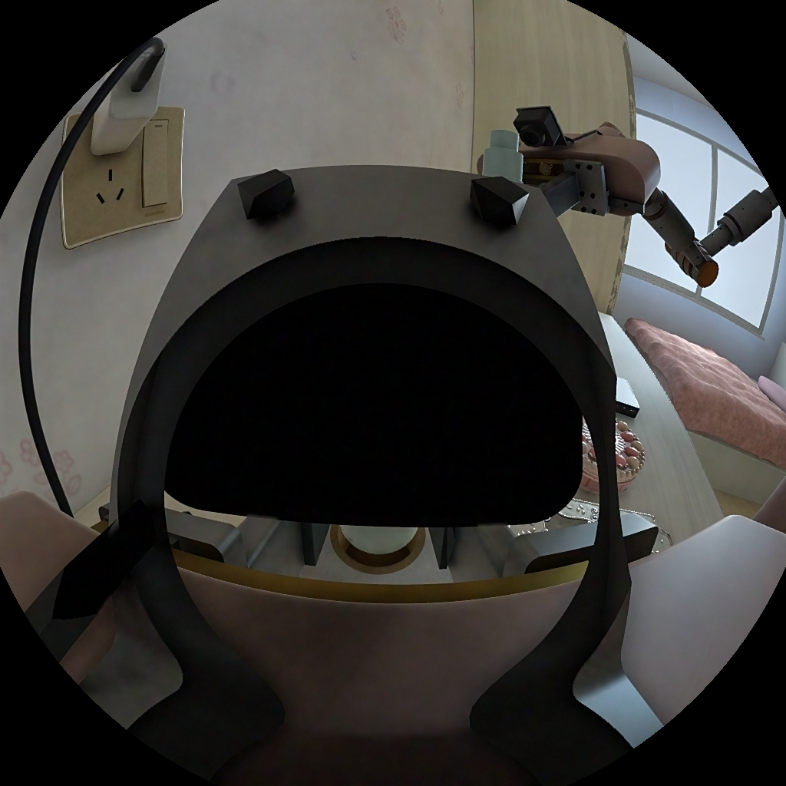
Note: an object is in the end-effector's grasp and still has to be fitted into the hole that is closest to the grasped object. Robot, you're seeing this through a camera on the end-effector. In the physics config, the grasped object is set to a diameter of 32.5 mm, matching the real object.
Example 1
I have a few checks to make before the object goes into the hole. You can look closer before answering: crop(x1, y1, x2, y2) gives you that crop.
crop(320, 480, 450, 610)
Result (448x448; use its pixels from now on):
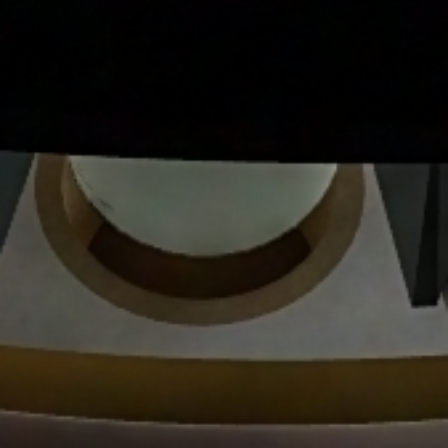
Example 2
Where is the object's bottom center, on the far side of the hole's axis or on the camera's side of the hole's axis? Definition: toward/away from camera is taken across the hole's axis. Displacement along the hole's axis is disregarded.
far side
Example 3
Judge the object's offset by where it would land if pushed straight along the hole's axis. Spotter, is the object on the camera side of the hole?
No
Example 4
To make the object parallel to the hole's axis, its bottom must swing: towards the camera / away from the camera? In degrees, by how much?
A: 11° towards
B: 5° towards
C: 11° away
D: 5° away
A
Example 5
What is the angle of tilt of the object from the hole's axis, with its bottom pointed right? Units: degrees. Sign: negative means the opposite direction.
0
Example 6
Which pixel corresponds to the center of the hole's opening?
[199, 178]
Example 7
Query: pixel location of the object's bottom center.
[203, 132]
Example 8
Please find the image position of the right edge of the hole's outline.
[337, 177]
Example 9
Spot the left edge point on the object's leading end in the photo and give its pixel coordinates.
[66, 127]
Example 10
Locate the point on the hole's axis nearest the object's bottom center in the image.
[199, 154]
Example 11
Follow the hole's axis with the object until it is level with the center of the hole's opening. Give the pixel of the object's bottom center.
[203, 156]
